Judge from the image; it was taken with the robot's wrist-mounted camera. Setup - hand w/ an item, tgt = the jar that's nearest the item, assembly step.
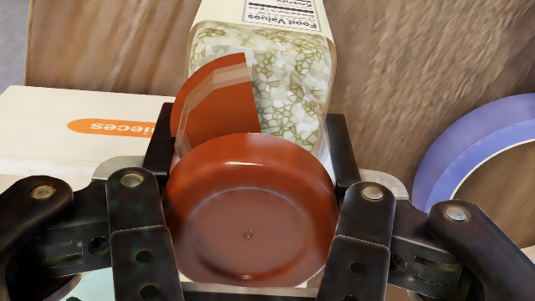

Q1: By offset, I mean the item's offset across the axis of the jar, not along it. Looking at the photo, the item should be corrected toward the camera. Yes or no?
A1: Yes
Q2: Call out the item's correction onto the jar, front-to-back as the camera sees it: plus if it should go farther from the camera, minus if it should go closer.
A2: -15.6 mm
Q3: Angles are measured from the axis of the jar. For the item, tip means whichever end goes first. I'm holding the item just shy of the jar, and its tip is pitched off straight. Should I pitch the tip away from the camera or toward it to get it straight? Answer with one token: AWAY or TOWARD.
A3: AWAY
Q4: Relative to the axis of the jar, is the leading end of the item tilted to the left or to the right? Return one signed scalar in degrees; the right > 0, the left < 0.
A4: 0
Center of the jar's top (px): x=251, y=147
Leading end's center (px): x=249, y=204
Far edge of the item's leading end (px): x=246, y=266
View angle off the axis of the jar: 30°
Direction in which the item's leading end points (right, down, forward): [0.00, -0.56, 0.83]
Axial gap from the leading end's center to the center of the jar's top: 0.25 cm
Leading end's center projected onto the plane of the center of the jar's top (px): x=249, y=199
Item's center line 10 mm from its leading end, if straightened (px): x=248, y=228
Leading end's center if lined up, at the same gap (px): x=251, y=152
